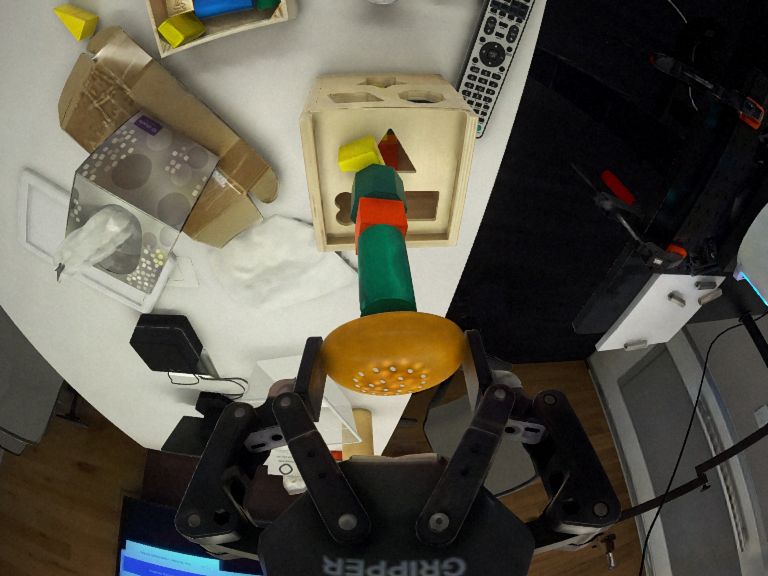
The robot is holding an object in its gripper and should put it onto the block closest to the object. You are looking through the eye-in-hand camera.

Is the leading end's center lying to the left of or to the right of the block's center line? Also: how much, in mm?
right, 0.3 mm

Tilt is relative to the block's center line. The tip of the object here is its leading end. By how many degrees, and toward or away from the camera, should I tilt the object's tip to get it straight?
5.0 degrees, away from the camera.

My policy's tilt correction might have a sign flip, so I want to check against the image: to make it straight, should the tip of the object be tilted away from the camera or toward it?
The tip should be tilted away from the camera.
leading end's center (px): (392, 348)
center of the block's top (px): (389, 316)
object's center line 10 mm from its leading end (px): (394, 367)
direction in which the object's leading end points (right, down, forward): [-0.07, -0.80, 0.60]
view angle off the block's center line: 53.2°
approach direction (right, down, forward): [-0.07, -0.74, 0.66]

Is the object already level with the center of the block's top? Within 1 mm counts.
no
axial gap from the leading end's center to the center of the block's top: 20.2 mm
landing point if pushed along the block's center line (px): (389, 316)
